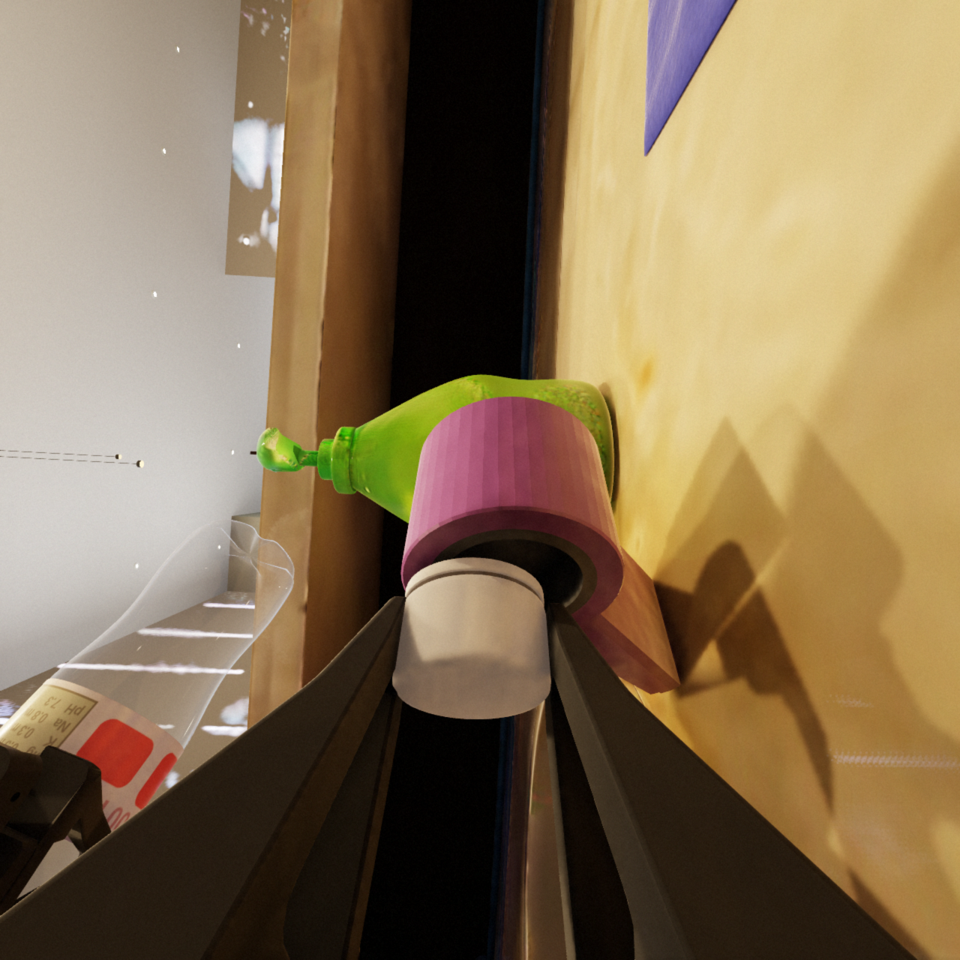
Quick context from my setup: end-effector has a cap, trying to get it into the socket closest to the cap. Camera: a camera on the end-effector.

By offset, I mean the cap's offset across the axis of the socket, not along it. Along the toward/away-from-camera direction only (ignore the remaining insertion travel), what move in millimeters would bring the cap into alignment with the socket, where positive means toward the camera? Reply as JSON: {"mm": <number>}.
{"mm": 1.3}
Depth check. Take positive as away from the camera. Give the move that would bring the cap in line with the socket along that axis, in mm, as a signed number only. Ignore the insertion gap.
-1.3
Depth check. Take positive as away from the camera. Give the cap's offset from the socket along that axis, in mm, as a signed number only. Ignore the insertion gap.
+1.3
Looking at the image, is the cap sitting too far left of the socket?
Yes
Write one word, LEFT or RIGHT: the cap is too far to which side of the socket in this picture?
LEFT
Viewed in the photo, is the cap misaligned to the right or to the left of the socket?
Left
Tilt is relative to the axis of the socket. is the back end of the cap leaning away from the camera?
yes
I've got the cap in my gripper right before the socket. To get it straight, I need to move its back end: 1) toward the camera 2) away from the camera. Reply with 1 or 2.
1
